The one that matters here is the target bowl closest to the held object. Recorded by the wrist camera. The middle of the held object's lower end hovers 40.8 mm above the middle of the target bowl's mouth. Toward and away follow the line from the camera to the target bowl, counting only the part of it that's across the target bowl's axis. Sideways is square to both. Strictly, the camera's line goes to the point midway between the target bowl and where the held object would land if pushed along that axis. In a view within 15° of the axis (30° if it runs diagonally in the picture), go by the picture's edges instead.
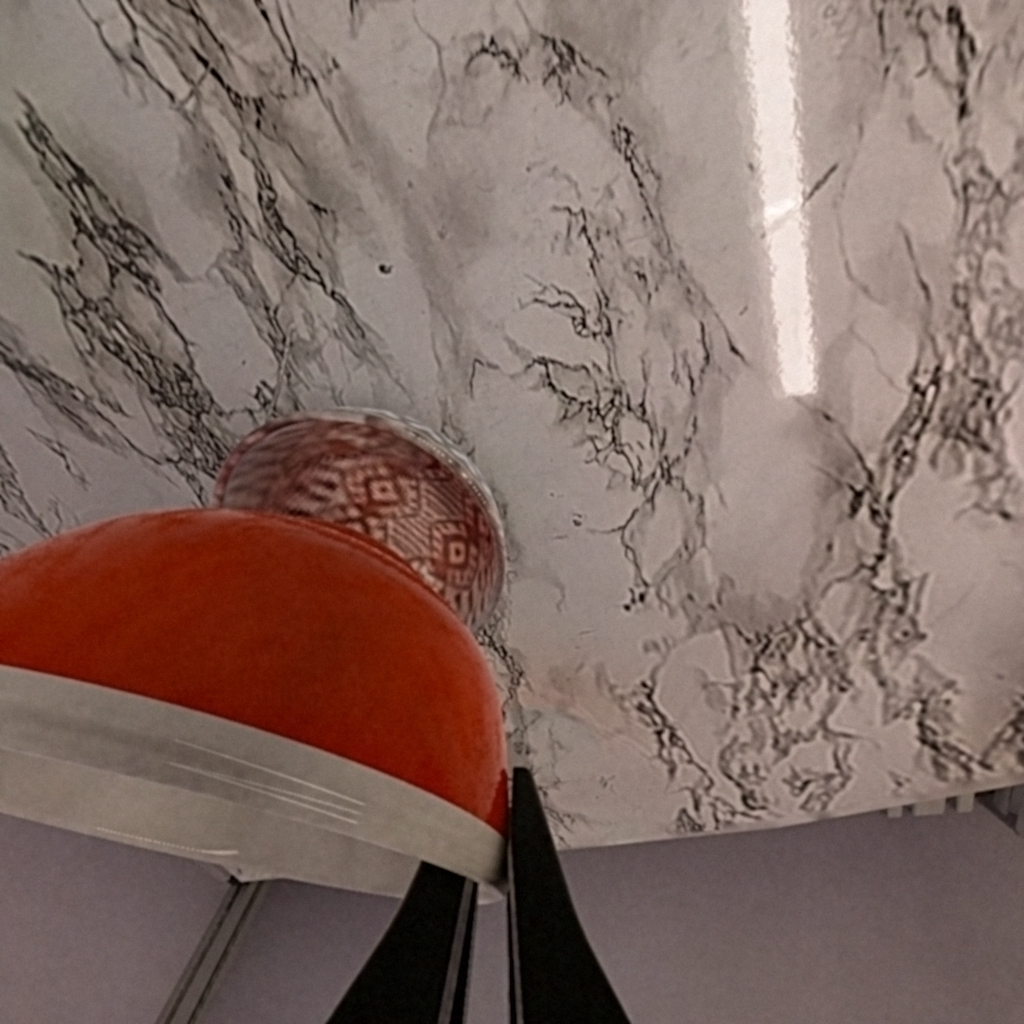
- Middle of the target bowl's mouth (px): (358, 559)
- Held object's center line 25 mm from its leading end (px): (295, 662)
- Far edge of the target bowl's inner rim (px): (299, 637)
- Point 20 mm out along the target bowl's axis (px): (335, 589)
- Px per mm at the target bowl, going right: 2.6
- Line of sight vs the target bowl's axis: 41°
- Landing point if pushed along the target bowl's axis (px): (387, 517)
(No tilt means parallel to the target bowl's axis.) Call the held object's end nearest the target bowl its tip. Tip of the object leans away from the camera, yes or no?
No
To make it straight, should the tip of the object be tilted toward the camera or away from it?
The tip should be tilted 15° away from the camera.
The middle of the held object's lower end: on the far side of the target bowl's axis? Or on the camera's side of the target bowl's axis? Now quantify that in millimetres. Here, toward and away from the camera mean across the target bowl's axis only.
24.7 mm to the camera's side
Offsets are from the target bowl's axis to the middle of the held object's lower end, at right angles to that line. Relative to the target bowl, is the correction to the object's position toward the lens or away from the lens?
Away from the lens
